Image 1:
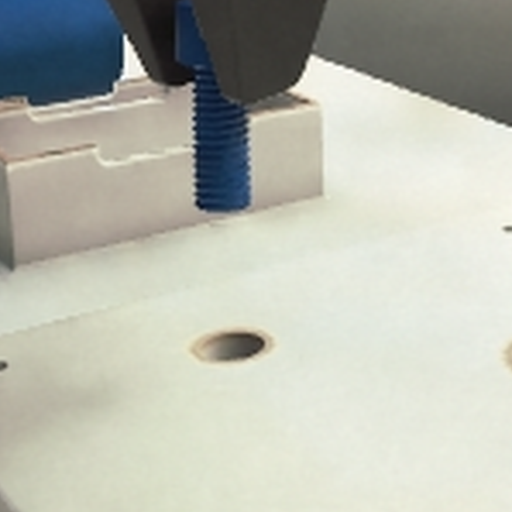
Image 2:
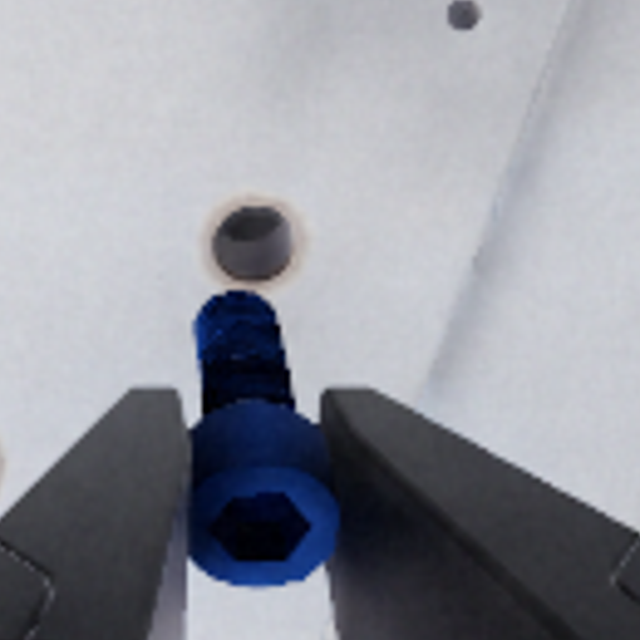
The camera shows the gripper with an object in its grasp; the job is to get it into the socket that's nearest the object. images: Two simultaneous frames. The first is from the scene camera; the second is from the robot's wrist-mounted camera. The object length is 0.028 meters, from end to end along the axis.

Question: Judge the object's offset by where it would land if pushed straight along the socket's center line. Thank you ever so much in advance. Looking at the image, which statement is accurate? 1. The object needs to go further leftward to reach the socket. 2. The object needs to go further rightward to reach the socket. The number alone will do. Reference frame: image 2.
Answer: 2

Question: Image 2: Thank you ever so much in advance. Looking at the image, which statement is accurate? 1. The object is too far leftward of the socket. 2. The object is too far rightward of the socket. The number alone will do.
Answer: 1

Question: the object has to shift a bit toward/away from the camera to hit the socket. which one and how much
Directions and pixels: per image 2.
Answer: away, 4 mm

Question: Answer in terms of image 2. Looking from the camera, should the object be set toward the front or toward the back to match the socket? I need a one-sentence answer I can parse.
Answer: It should be set toward the back.

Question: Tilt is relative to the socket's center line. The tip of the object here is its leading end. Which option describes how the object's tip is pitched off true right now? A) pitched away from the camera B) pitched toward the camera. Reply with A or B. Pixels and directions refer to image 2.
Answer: B
